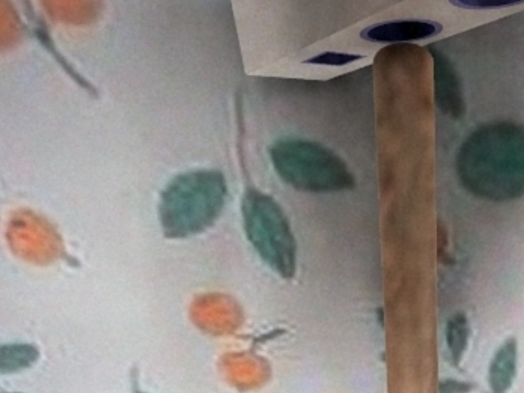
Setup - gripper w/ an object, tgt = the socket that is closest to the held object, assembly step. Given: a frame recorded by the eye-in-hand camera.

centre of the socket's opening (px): (401, 32)
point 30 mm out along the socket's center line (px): (410, 155)
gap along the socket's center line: 0.2 cm
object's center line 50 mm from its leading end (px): (408, 232)
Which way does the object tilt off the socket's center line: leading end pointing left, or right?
right
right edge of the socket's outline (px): (435, 29)
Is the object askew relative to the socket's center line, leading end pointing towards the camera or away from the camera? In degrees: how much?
away, 8 deg
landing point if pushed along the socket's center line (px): (401, 37)
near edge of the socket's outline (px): (400, 21)
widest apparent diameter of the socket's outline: 68 px
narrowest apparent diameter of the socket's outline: 19 px
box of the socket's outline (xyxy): [367, 21, 435, 41]
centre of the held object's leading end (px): (402, 46)
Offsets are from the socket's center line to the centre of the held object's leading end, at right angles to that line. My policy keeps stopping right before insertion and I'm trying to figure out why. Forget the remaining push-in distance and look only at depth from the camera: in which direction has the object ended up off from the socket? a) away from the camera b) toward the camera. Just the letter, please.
a
